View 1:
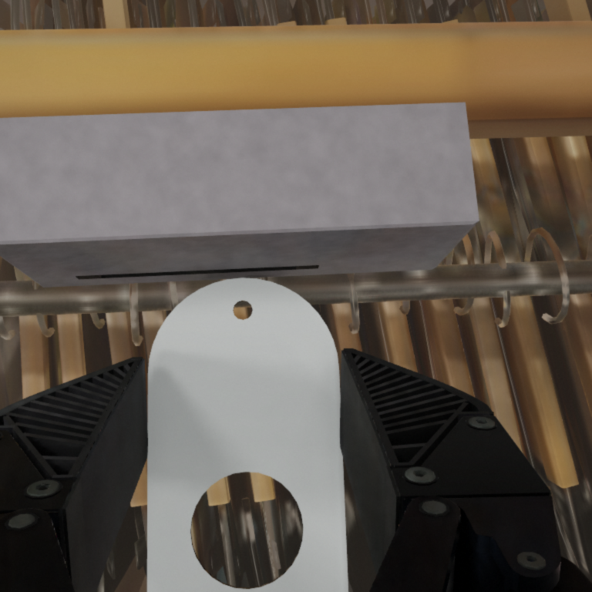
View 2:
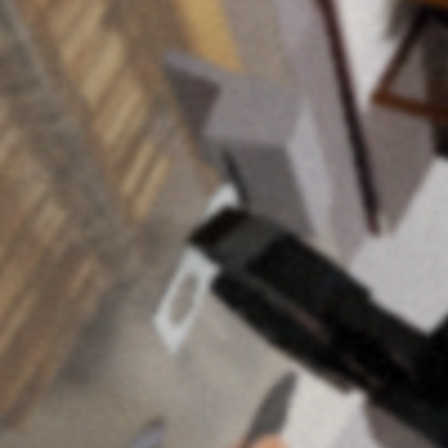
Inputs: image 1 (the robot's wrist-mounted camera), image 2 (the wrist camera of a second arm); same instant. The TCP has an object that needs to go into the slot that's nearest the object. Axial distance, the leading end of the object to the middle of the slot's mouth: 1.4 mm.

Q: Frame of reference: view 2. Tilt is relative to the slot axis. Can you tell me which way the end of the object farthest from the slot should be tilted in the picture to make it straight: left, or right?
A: Right
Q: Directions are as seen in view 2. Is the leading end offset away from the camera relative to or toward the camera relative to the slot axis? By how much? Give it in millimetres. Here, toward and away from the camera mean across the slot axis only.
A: Away, 11.6 mm
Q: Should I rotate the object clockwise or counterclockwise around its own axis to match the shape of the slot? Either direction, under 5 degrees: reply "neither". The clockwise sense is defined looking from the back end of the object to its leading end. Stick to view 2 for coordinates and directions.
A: neither
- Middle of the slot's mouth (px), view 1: (198, 272)
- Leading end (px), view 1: (242, 278)
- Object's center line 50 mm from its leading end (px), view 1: (245, 469)
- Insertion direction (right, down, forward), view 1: [-0.06, -0.98, 0.21]
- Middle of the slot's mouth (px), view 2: (236, 179)
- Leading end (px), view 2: (233, 190)
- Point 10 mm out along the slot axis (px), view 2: (229, 195)
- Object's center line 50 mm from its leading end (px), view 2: (194, 273)
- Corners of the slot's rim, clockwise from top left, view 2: (224, 155), (230, 156), (248, 201), (242, 200)
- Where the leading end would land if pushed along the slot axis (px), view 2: (234, 187)
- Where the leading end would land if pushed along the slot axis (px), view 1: (242, 273)
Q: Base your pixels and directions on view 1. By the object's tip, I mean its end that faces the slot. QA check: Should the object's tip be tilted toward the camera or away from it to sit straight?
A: The tip should be tilted 2.6° away from the camera.
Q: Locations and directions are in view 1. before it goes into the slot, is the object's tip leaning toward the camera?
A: yes
